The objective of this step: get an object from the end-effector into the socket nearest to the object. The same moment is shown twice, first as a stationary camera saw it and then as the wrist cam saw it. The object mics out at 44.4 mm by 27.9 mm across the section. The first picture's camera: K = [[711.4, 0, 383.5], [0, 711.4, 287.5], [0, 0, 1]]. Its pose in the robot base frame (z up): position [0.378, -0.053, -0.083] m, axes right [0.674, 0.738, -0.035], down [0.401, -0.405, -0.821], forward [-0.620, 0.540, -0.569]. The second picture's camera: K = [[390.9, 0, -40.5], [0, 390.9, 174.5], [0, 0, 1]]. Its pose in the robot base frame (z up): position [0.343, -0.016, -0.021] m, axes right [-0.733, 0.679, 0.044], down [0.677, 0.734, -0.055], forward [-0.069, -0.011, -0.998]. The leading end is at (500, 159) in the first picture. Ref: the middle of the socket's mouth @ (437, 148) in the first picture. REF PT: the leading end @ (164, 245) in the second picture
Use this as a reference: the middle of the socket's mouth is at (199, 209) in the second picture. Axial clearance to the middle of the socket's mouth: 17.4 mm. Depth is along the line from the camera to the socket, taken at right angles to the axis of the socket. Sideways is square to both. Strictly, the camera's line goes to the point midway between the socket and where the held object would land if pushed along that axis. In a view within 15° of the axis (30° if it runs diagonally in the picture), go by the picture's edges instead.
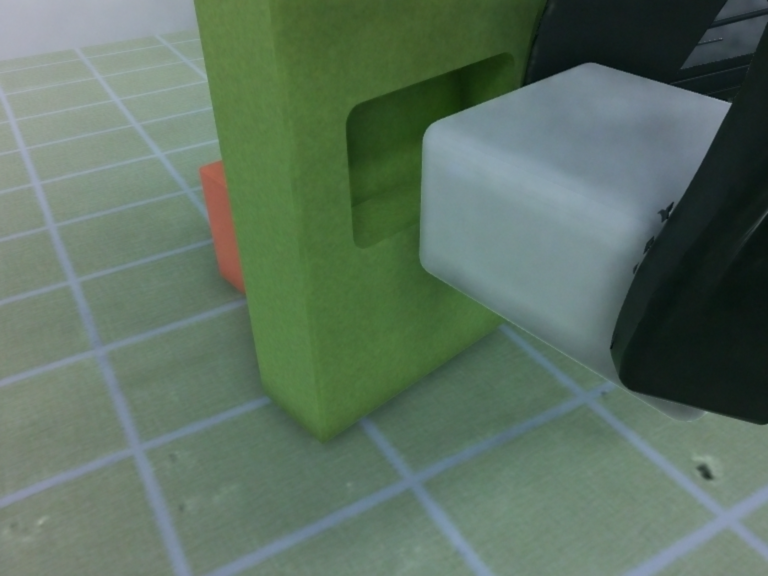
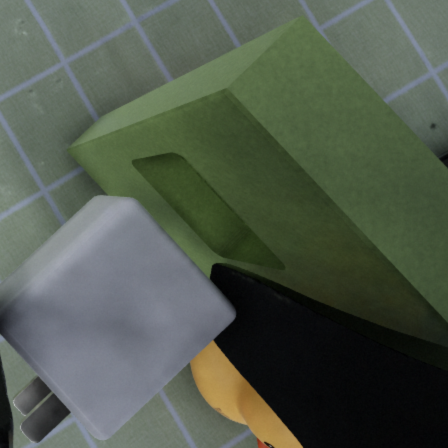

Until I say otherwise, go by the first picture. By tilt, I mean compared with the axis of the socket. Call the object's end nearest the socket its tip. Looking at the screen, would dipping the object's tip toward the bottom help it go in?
Yes
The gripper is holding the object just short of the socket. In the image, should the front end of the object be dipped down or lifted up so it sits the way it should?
down
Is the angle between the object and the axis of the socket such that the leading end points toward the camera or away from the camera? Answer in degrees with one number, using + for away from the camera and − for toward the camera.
-1
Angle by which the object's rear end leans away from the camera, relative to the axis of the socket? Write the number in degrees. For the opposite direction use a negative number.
1
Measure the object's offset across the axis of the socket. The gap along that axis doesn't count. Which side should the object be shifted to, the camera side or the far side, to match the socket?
The far side, 3.4 mm.
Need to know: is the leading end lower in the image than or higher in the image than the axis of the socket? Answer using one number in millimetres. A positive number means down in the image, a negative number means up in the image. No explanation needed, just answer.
-2.2
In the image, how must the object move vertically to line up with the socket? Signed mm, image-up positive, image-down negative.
-2.2 mm
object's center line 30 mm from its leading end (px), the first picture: (649, 223)
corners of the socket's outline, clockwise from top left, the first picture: (344, 108), (515, 48), (506, 178), (354, 254)
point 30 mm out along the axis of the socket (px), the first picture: (562, 196)
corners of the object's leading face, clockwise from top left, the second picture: (100, 192), (136, 193), (244, 312), (186, 286)
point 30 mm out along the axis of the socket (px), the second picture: (133, 276)
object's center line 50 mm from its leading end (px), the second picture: (42, 358)
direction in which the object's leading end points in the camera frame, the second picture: [0.74, -0.67, 0.03]
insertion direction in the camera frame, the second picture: [0.73, -0.68, 0.07]
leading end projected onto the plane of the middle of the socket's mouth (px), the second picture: (203, 205)
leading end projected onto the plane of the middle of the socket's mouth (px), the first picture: (431, 133)
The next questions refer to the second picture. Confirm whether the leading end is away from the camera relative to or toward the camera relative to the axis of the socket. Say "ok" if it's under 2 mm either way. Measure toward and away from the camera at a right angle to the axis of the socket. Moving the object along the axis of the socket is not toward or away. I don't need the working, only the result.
toward
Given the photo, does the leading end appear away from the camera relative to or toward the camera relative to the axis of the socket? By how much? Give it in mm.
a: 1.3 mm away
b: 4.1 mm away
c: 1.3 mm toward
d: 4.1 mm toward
d
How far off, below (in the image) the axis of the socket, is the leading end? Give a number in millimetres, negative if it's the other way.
0.0
